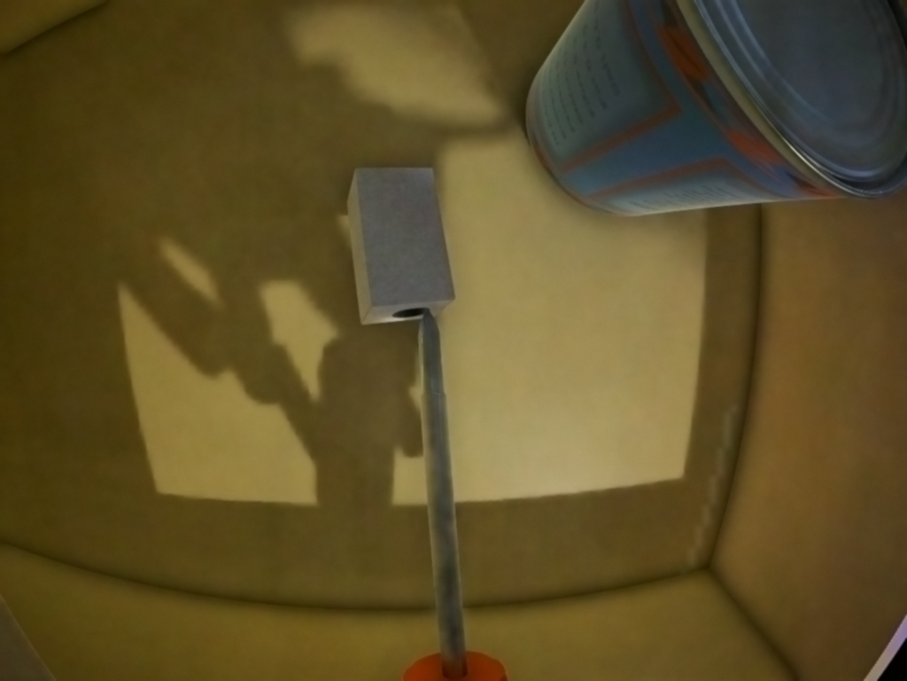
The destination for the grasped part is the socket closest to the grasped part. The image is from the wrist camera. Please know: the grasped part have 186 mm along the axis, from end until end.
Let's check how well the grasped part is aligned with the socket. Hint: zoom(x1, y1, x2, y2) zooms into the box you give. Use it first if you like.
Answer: zoom(360, 280, 490, 410)
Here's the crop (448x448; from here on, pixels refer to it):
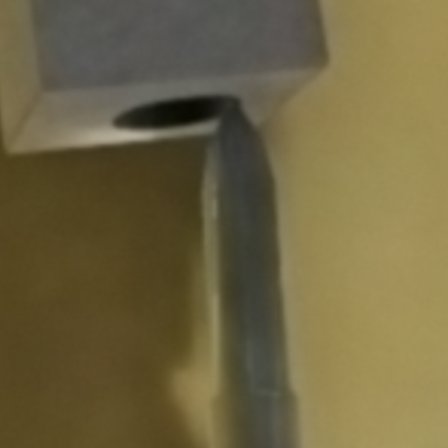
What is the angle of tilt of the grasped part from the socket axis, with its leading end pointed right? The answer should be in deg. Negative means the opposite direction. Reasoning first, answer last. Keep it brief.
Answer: Leading end at [233, 108]
20 mm back along its center line: [250, 375]
If it were straight, that would be at [276, 372]
The difference has a component of 25.7 px left
At about 13.59 px/mm, that's 25.7 / 13.59 = 1.9 mm
Its back end leans asin(1.9 / 20) = 5° that way, so its leading end points right
Answer: 5
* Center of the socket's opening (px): [177, 113]
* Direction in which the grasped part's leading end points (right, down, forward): [-0.07, -0.98, 0.17]
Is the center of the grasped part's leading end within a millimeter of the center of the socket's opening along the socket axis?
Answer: Yes
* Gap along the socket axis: 0.2 mm
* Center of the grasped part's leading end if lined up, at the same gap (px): [177, 116]
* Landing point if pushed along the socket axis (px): [232, 106]
